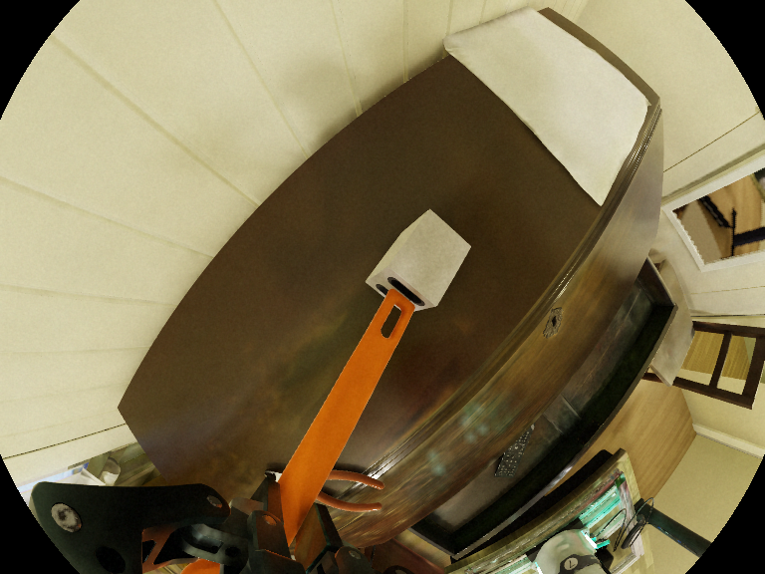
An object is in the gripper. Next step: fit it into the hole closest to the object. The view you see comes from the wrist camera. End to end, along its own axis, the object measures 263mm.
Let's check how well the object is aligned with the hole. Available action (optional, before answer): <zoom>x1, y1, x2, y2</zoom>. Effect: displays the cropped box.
<zoom>340, 250, 470, 380</zoom>
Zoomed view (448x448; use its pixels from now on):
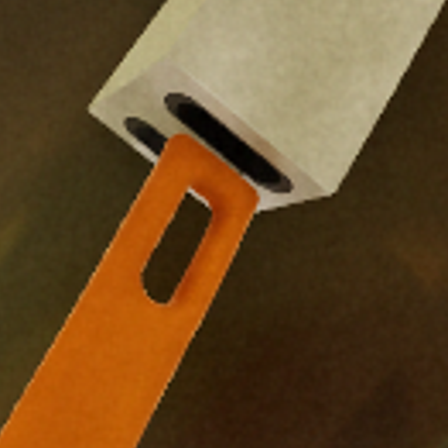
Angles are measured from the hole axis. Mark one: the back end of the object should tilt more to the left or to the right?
left
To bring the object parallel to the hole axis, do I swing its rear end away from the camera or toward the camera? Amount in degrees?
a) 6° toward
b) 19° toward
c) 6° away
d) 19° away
d
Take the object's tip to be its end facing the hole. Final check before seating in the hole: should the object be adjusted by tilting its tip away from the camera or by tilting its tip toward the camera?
It should be adjusted by tilting its tip 19° toward the camera.
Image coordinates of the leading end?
[218, 163]
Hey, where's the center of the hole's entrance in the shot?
[228, 144]
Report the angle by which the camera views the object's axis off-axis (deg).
51°
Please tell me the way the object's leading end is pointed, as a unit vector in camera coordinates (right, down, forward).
[0.40, -0.67, 0.63]
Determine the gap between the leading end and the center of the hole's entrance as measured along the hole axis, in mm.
4.3 mm
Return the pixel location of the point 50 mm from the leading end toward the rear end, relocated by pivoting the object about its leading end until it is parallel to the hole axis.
[69, 385]
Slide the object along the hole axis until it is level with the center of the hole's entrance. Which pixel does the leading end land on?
[229, 146]
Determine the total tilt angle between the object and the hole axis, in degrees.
19°
